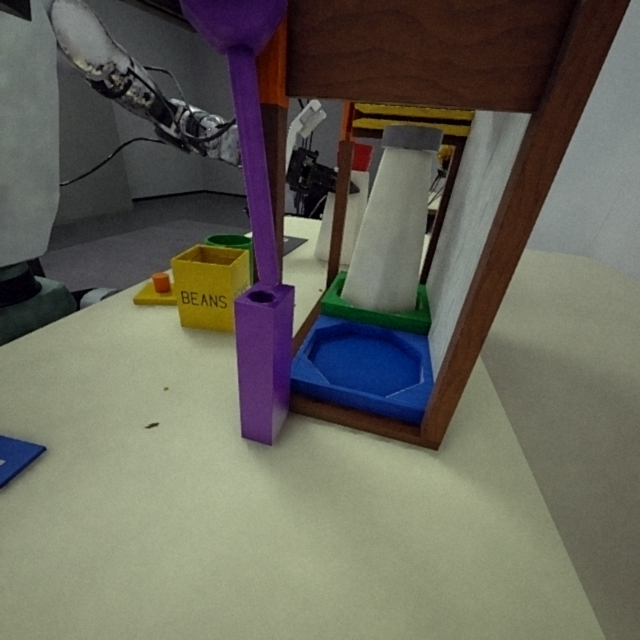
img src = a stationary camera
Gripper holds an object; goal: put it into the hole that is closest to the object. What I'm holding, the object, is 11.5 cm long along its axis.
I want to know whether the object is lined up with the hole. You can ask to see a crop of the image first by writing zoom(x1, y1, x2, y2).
zoom(210, 220, 330, 340)
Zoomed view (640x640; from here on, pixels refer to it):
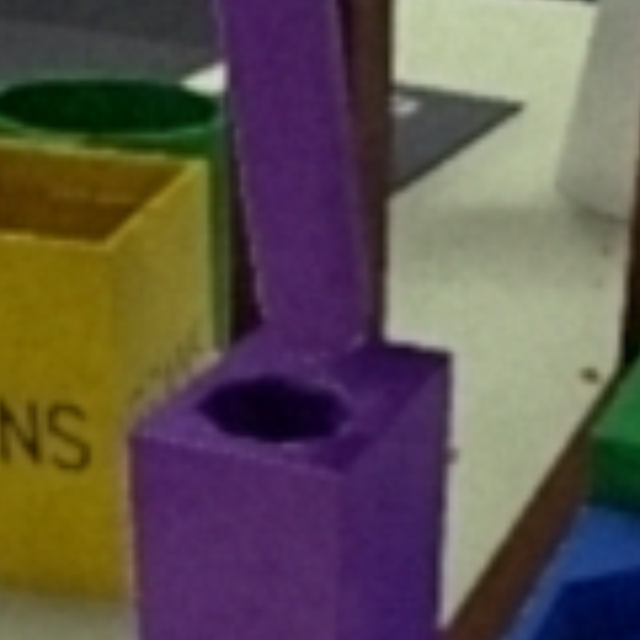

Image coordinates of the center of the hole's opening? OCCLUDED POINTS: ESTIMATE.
[279, 407]

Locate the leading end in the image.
[320, 345]

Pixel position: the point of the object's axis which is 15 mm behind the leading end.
[298, 172]

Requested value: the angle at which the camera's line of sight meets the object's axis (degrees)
71

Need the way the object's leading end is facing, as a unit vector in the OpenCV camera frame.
[0.05, 0.90, 0.44]

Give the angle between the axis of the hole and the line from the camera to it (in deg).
65

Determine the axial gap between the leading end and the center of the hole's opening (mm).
7.3

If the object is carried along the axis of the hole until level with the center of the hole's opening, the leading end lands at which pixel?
[320, 421]

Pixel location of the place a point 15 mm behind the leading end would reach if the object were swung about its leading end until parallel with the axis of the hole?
[322, 175]

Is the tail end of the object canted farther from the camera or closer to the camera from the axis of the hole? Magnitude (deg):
4° farther

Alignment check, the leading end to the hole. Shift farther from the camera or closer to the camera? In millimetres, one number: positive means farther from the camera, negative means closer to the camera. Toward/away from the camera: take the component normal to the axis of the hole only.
2.9

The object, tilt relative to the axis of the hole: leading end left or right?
Right
